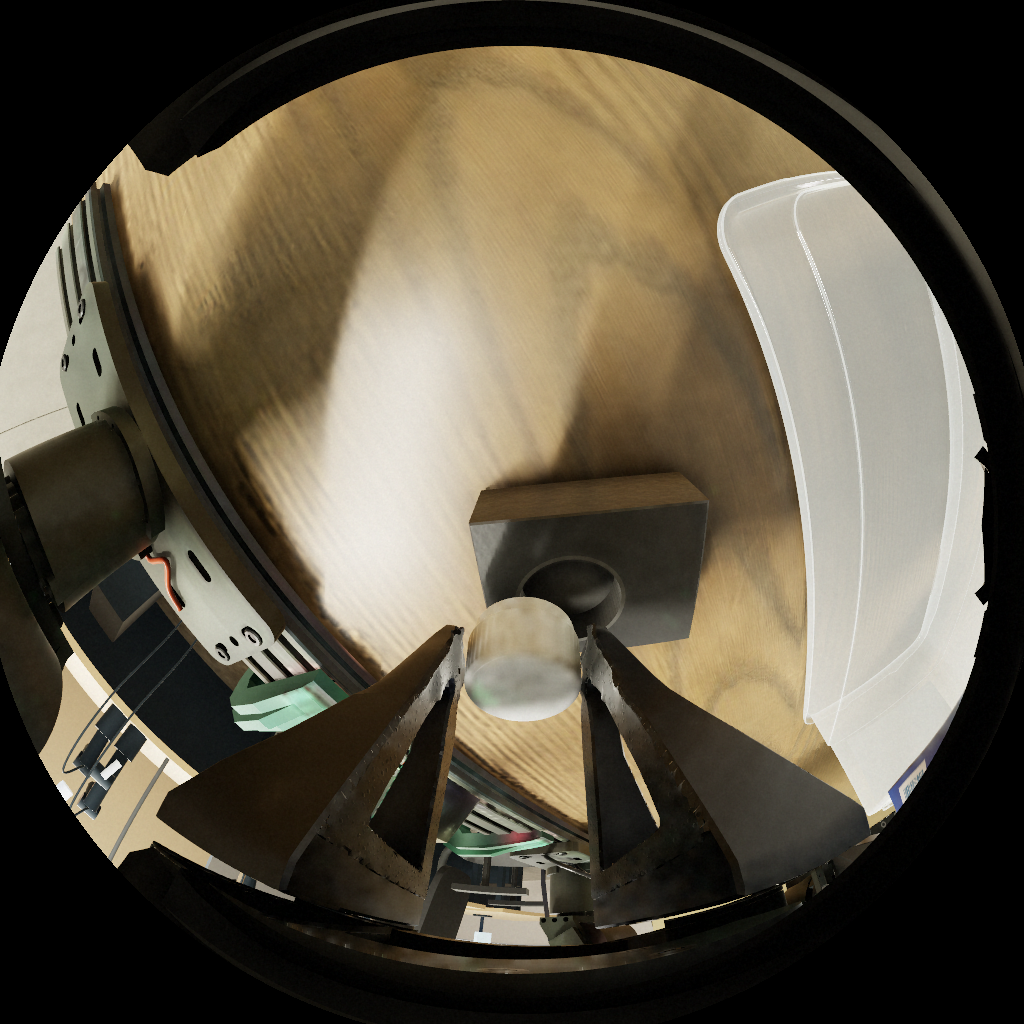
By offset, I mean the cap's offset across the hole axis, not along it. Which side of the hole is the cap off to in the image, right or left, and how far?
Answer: Left, 14.1 mm
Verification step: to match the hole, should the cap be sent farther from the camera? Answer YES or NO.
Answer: NO
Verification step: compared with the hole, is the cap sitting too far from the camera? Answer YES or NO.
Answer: YES
